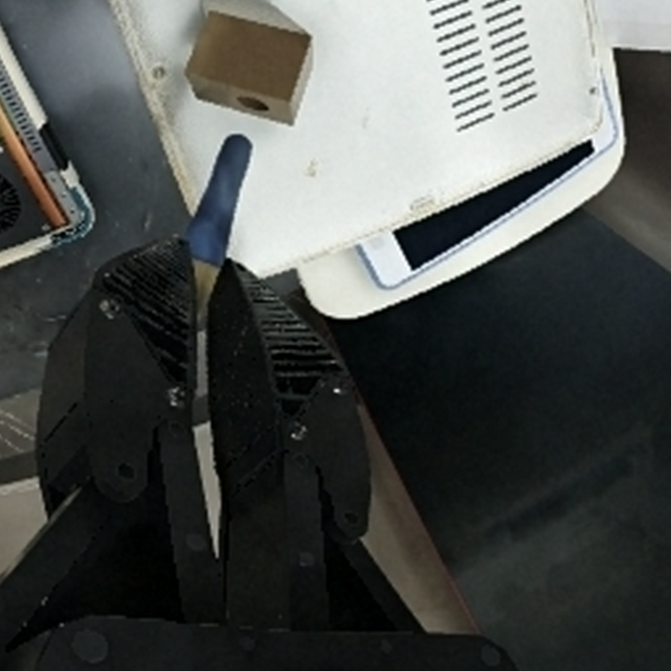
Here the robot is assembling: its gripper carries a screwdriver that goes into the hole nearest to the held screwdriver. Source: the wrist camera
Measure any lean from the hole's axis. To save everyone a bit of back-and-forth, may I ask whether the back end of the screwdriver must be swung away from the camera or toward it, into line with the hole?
Away
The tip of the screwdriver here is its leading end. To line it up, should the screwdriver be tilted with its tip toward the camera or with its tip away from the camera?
Tilt it 5° with its tip toward the camera.
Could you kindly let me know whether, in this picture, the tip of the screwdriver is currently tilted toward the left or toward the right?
The tip is tilted toward the left.
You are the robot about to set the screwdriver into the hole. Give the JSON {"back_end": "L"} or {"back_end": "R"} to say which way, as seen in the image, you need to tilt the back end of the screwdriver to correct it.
{"back_end": "L"}
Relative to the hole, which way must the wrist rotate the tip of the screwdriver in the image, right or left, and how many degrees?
Right, 2 degrees
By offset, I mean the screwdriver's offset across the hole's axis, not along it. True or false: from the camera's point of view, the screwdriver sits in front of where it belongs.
True
